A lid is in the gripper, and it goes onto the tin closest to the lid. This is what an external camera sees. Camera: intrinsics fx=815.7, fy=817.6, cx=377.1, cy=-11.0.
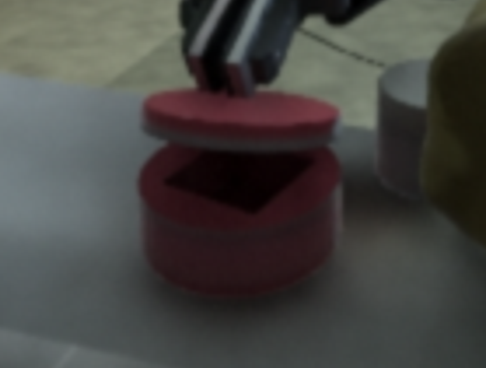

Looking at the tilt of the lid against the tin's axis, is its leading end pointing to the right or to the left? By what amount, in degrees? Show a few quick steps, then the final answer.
Leading end at (242, 128)
10 mm back along its center line: (244, 98)
If it were straight, that would be at (241, 101)
The difference has a component of 3.1 px to the right
At about 3.08 px/mm, that's 3.1 / 3.08 = 1.0 mm
Its upper end leans asin(1.0 / 10) = 6° that way, so its leading end points to the left
Final answer: 6 degrees left
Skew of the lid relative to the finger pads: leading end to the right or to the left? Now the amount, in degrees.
Can't tell exactly from this view: somewhere between 29 degrees left and 6 degrees right. A closer look or another angle would help.
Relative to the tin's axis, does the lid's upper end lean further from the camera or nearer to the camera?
Further
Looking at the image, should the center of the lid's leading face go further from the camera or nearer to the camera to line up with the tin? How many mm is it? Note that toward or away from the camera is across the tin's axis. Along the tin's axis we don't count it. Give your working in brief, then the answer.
Leading end at (242, 128), tin at (241, 171)
Gap along the axis ≈ 12.1 mm
Pushed straight on, it lands at (242, 160)
Its miss has a component of 10.2 px further from the camera
Scale that way ≈ 1.57 px/mm
Offset = 10.2 / 1.57 = 6.5 mm
Final answer: 6.5 mm nearer
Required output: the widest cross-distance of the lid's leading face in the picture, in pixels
200
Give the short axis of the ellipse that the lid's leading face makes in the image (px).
41
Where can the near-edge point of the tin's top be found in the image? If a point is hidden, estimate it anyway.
(242, 230)
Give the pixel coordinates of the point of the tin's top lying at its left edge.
(137, 177)
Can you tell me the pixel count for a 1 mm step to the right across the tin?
3.1
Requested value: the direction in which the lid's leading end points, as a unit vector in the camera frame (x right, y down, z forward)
[-0.08, 1.00, 0.02]
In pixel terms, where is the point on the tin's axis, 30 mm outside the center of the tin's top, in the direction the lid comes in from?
(239, 88)
